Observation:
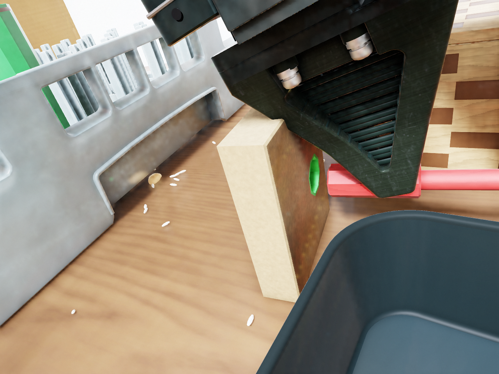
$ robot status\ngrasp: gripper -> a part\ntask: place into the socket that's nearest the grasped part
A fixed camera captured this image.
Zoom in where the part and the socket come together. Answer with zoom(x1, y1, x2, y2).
zoom(290, 100, 460, 270)
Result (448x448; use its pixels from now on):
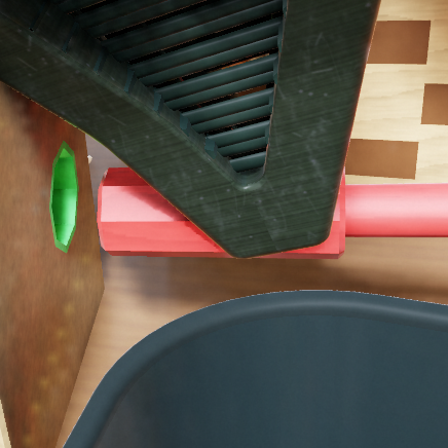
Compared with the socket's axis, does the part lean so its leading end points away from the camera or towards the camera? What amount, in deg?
0°
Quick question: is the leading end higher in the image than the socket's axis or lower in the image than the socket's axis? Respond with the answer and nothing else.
Lower
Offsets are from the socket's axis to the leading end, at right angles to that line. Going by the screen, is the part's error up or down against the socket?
The error is down on the screen.
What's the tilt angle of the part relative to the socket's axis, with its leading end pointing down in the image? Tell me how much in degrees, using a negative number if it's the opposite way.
+1
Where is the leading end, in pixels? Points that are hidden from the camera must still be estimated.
[105, 212]
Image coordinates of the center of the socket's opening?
[64, 197]
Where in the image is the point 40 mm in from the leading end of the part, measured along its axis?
[374, 210]
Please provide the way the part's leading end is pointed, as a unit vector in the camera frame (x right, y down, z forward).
[-0.90, 0.00, 0.43]
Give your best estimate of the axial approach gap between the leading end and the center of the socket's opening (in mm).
7.2 mm
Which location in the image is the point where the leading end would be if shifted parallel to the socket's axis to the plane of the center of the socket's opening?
[63, 211]
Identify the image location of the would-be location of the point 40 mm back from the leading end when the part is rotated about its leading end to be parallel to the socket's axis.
[374, 217]
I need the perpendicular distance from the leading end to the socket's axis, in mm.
2.5 mm
